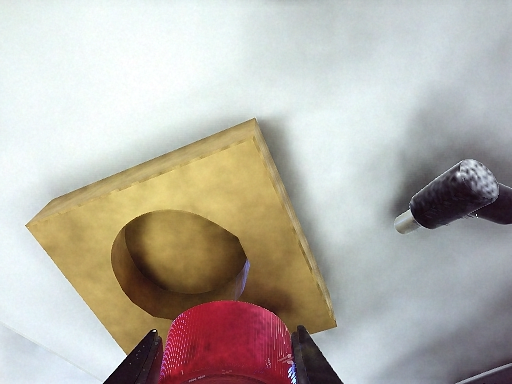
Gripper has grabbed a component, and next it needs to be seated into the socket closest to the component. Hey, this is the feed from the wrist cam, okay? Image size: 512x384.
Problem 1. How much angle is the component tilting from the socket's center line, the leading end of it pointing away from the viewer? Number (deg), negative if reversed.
-7
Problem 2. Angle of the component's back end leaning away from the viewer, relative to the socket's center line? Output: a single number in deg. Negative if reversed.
+7
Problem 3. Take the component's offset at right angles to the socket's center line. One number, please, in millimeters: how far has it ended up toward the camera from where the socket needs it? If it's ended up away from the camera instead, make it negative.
-14.7 mm
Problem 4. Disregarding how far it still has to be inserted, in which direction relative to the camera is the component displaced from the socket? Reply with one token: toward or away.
away
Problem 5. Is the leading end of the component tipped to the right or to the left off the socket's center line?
left
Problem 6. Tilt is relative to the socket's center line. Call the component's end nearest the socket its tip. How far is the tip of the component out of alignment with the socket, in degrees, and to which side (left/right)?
2 degrees, left
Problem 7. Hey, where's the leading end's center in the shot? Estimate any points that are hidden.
(232, 340)
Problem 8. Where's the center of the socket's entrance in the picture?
(180, 270)
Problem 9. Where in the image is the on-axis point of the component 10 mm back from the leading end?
(230, 376)
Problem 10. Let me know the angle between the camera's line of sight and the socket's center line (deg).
39°
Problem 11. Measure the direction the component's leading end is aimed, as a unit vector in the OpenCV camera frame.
[0.00, -0.55, 0.83]
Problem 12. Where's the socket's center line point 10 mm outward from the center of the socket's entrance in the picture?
(172, 296)
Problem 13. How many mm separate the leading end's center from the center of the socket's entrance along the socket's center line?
6.6 mm
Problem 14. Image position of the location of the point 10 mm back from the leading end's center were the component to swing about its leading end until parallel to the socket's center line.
(229, 373)
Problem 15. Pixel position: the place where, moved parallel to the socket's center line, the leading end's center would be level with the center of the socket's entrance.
(234, 321)
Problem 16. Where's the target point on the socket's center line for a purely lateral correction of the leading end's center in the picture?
(175, 287)
